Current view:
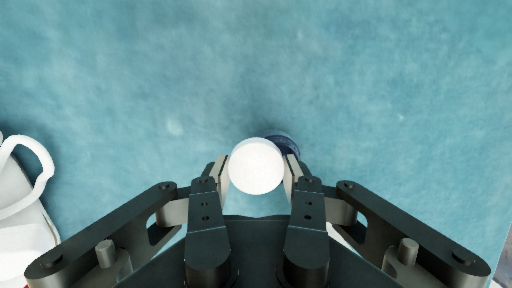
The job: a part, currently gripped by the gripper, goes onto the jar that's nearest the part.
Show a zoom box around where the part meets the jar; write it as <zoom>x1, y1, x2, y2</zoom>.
<zoom>190, 80, 340, 230</zoom>
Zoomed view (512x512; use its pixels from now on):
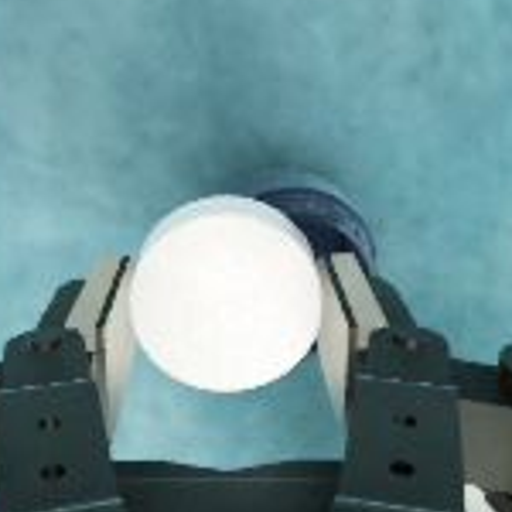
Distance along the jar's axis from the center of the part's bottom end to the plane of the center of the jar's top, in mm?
2 mm
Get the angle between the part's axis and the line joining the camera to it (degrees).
23°
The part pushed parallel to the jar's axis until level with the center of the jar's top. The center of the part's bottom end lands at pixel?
(225, 279)
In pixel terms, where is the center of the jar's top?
(300, 289)
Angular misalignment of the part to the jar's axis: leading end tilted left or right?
Right
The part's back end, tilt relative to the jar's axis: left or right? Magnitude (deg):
Left, 4°
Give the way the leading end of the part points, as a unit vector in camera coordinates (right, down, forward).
[0.00, -0.31, 0.95]
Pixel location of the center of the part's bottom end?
(226, 283)
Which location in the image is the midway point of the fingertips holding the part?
(226, 308)
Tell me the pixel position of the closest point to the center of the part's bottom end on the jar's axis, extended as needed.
(301, 293)
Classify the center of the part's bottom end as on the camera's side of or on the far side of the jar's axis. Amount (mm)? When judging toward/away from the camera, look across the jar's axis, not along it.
Camera's side, 8 mm
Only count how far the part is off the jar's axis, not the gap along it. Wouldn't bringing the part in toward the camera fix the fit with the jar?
No
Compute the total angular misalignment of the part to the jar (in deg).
4°
